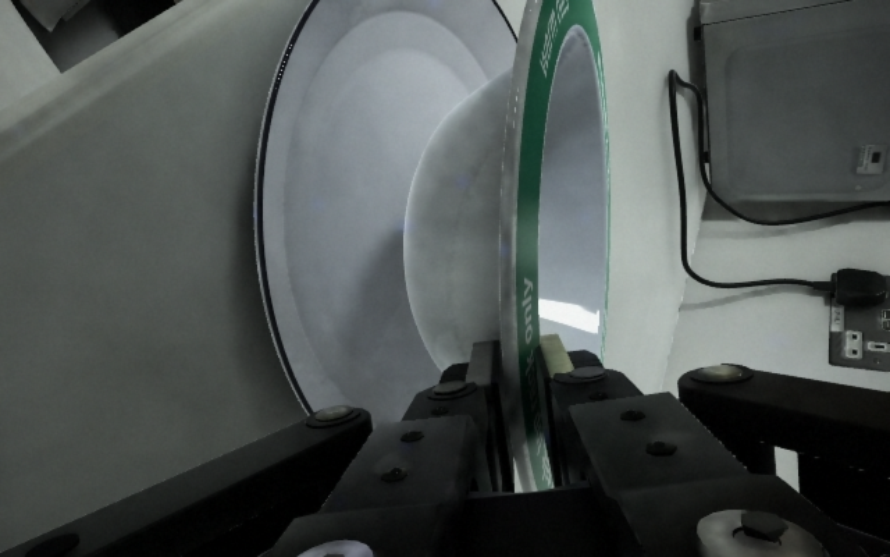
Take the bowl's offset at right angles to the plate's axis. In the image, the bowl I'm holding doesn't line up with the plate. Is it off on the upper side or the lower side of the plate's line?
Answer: lower

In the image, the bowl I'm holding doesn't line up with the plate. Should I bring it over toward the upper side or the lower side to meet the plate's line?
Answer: upper

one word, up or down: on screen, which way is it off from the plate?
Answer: down

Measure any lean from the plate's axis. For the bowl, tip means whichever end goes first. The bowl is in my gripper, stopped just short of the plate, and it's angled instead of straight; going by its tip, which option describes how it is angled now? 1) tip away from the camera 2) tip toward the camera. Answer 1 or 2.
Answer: 2

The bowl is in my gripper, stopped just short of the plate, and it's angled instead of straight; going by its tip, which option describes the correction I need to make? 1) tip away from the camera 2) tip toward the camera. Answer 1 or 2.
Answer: 1

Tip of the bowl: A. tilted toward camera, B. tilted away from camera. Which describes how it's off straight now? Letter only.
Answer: A

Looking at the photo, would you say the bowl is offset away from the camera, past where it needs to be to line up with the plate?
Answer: No

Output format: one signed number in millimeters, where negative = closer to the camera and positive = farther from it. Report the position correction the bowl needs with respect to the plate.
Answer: 26.9

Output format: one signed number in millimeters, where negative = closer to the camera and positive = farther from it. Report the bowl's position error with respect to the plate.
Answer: -26.9
